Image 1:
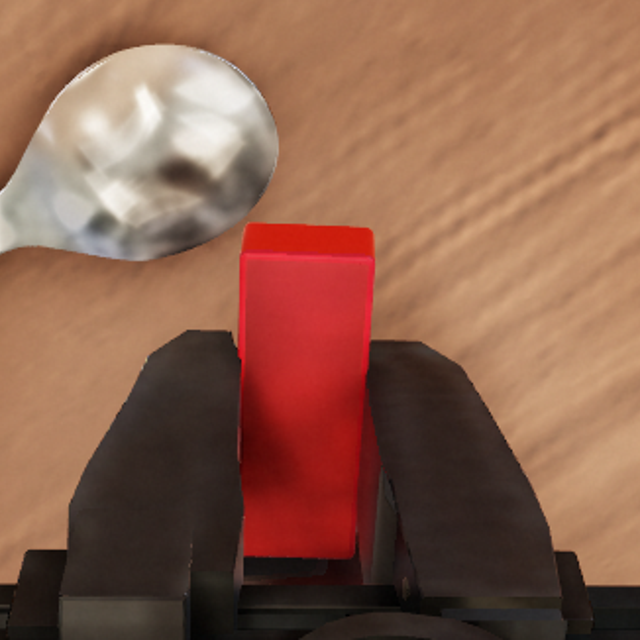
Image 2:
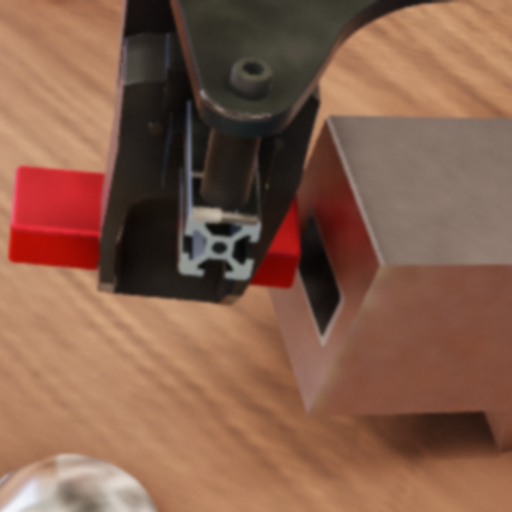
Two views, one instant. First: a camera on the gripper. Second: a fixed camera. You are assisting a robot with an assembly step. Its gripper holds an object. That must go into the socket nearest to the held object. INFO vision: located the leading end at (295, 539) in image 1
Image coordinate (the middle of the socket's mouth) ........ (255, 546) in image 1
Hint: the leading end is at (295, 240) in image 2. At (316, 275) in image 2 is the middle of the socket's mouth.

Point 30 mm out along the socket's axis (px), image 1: (204, 392)
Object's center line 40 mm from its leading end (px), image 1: (306, 299)
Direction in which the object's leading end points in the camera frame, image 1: [-0.07, 0.87, 0.49]
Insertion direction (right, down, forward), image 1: [0.17, 0.81, 0.56]
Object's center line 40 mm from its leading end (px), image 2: (63, 217)
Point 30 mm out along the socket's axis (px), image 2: (149, 276)
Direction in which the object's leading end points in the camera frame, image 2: [0.99, 0.09, 0.05]
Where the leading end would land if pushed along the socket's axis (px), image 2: (309, 239)
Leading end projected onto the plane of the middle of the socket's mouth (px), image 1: (299, 551)

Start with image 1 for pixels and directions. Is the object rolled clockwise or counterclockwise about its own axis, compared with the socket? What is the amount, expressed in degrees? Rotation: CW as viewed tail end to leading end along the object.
Counterclockwise, 4°

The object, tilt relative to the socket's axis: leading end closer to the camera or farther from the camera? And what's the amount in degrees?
Closer, 1°

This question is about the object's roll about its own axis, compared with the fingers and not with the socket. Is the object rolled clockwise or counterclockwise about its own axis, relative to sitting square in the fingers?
Clockwise

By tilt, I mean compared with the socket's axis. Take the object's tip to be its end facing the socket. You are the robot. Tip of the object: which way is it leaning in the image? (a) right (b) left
b

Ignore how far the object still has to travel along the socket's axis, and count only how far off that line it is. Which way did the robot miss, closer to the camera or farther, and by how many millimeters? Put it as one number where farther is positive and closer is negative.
-3.8 mm

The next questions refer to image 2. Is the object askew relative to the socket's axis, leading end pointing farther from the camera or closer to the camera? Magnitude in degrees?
Closer, 13°

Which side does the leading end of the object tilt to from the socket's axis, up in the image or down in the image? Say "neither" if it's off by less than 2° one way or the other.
Down

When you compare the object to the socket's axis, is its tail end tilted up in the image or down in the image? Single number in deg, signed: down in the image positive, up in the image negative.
-6
